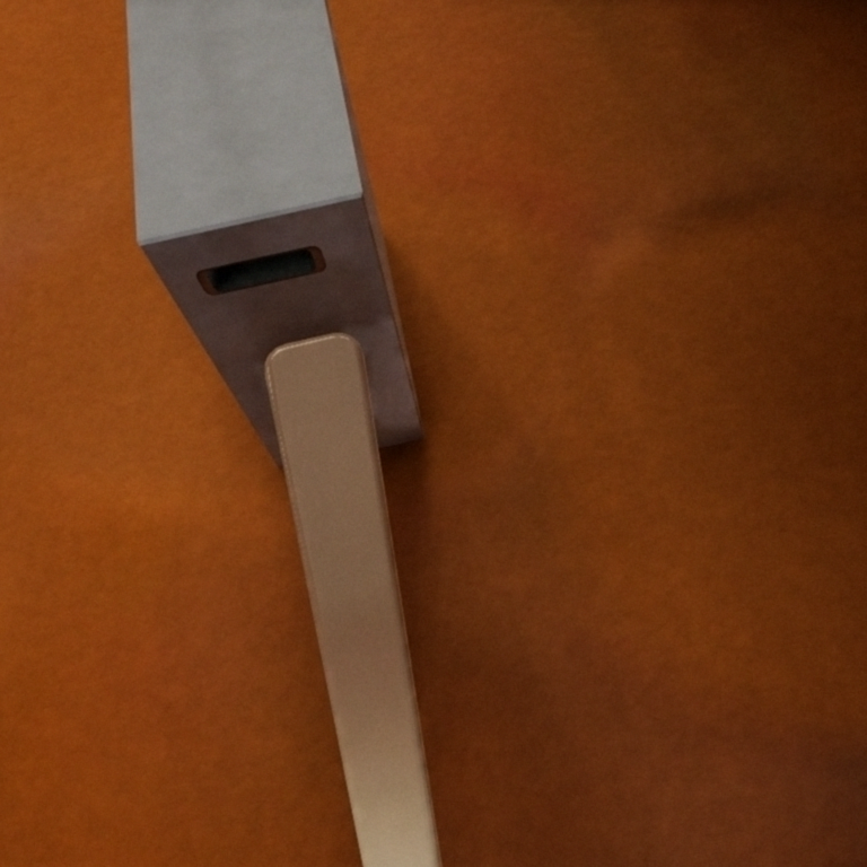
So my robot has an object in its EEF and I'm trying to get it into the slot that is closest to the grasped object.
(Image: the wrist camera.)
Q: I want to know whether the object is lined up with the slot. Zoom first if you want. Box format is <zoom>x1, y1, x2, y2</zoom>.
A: <zoom>60, 210, 560, 710</zoom>
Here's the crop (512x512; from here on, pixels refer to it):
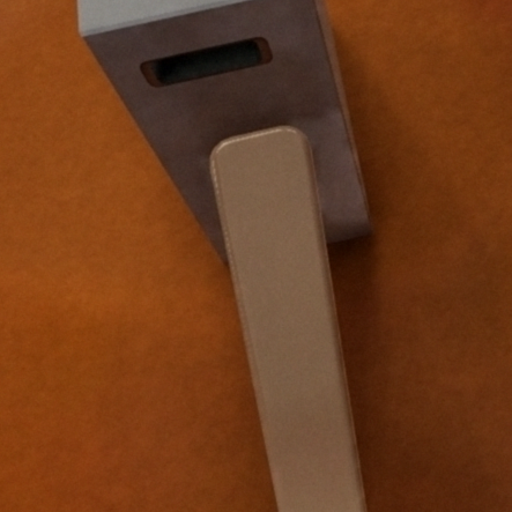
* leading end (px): (256, 135)
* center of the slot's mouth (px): (207, 62)
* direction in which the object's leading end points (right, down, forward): [-0.21, -0.89, 0.40]
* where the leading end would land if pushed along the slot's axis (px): (245, 59)
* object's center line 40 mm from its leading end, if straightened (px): (307, 475)

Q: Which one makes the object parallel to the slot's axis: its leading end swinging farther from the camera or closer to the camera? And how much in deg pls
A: farther, 3 degrees

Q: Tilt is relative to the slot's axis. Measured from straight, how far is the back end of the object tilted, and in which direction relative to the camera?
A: 3°, away from the camera

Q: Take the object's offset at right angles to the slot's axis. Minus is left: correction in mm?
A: -4.7 mm

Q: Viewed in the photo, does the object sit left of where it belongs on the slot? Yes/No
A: No

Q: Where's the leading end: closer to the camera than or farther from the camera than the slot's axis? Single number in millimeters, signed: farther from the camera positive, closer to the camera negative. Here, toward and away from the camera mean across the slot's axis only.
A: 0.2
